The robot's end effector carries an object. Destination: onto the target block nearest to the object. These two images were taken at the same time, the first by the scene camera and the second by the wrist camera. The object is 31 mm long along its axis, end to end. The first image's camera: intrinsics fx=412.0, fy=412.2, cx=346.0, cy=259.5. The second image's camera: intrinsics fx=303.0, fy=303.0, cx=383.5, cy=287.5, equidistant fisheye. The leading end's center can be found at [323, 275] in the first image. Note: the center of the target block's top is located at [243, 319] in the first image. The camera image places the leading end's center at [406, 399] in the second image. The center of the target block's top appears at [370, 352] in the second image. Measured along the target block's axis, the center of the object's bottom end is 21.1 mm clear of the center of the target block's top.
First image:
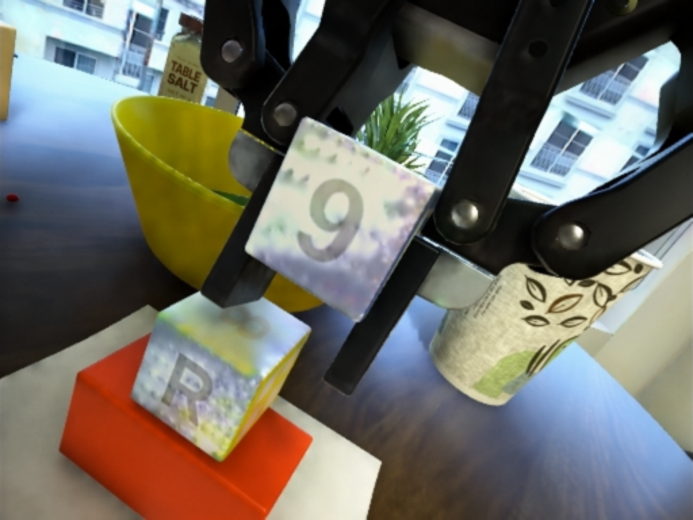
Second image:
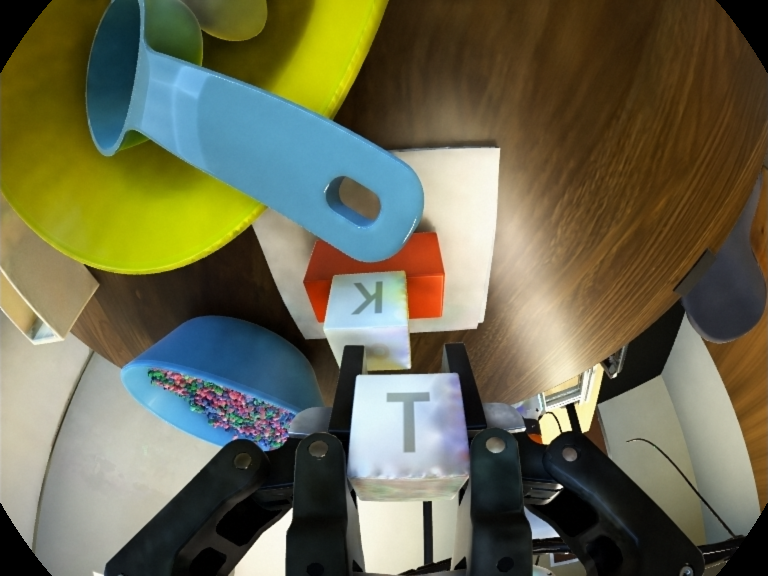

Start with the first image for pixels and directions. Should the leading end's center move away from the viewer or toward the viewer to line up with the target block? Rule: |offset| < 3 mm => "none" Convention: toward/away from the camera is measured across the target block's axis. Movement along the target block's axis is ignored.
none
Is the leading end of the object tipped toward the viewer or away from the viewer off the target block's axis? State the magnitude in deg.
6° toward
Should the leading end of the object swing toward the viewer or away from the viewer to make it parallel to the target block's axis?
away
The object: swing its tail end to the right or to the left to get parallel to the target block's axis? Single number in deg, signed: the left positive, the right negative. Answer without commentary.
2
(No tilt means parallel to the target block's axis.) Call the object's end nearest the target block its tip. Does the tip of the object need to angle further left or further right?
Further right
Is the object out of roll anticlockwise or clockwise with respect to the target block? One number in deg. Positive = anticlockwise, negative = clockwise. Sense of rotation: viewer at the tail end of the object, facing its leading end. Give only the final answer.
-3
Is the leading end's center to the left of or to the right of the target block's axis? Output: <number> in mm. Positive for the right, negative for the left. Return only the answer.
13.4
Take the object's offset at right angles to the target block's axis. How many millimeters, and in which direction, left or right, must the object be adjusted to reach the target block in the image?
13.4 mm, left
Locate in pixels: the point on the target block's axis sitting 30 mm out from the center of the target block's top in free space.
[286, 218]
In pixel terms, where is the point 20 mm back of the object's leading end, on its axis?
[362, 200]
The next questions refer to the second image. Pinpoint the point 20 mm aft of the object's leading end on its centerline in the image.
[407, 457]
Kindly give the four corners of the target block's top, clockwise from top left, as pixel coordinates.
[322, 329], [408, 325], [411, 370], [340, 372]
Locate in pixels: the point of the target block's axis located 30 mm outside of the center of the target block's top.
[366, 428]
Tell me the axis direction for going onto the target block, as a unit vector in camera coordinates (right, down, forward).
[0.02, -0.70, 0.71]
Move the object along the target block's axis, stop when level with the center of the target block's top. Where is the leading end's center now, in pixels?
[405, 345]
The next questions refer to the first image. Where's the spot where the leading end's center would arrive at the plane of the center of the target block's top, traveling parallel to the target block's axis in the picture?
[291, 341]
